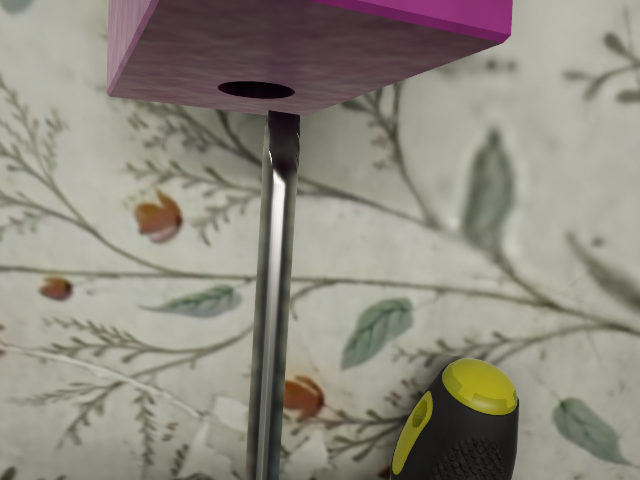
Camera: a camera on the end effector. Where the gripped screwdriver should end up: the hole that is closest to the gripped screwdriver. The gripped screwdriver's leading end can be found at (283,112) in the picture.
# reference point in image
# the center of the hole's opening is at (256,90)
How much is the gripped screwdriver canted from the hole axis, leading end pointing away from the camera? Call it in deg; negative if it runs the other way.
1
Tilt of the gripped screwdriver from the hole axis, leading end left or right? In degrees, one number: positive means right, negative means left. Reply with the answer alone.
1
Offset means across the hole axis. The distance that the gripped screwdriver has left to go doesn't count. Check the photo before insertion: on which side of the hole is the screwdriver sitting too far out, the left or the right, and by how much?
The right, 4 mm
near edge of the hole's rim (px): (255,81)
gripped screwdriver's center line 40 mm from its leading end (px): (266,401)
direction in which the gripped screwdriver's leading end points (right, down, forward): [0.06, -1.00, -0.02]
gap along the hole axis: 3 mm
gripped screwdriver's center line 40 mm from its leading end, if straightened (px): (273,400)
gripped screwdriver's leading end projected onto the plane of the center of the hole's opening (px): (284,92)
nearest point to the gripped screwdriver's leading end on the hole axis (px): (255,110)
